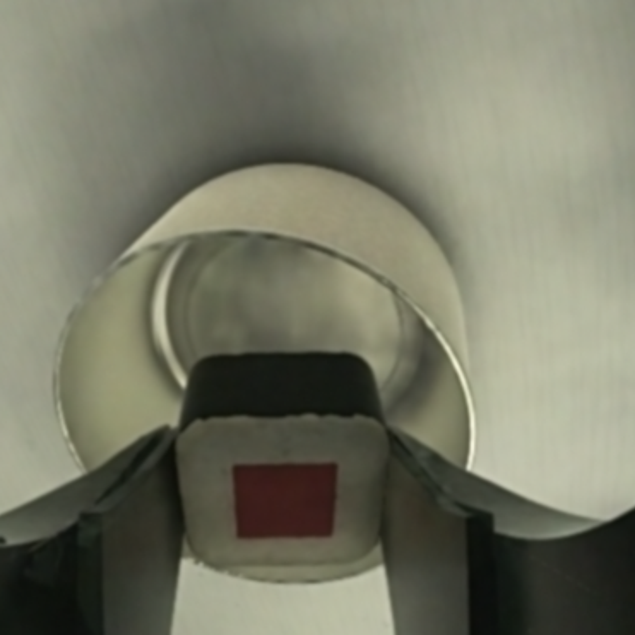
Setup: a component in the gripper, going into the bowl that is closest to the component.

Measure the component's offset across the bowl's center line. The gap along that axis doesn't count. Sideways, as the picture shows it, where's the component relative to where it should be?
Too far right
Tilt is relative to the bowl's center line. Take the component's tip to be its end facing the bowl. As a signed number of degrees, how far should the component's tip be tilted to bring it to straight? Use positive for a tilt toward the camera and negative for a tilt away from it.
+4°
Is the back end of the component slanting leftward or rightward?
It slants rightward.
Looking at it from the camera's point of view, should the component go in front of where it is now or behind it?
behind
